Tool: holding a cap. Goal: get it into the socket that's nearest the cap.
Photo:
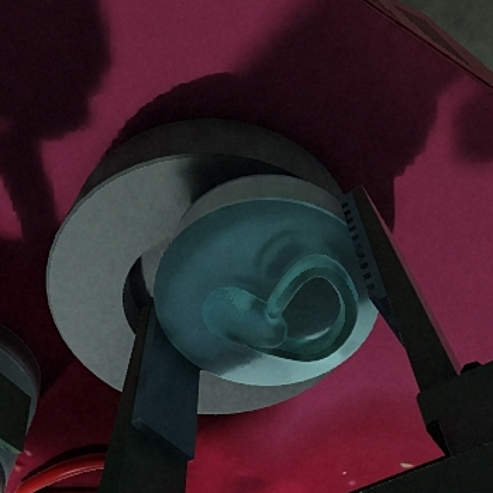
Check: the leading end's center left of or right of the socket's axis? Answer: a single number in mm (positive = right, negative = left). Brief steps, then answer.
Leading end at x=267, y=264, socket at x=213, y=306
Gap along the axis ≈ 13.2 mm
Pushed straight in, it lands at x=266, y=243
Its miss has a component of 53.1 px right
Scale that way ≈ 2.77 px/mm
Offset = 53.1 / 2.77 = 19.2 mm
Final answer: 19.2
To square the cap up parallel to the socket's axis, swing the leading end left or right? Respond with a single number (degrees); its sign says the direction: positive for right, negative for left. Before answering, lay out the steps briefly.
Leading end at x=267, y=264
30 mm back along its center line: x=267, y=319
If it were straight, that would be at x=272, y=321
The difference has a component of 4.9 px left
At about 3.51 px/mm, that's 4.9 / 3.51 = 1.4 mm
Its tail end leans asin(1.4 / 30) = 3° that way, so its leading end points right
Final answer: -3
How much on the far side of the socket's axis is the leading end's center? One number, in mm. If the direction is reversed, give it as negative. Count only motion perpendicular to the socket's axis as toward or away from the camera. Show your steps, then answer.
Leading end at x=267, y=264, socket at x=213, y=306
Gap along the axis ≈ 13.2 mm
Pushed straight in, it lands at x=266, y=243
Its miss has a component of 62.2 px closer to the camera
Scale that way ≈ 2.29 px/mm
Offset = 62.2 / 2.29 = 27.2 mm
Final answer: -27.2
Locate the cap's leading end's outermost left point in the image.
x=170, y=262
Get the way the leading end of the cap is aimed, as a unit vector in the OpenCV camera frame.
[-0.02, -0.56, 0.83]
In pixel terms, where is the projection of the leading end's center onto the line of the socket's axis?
x=211, y=328
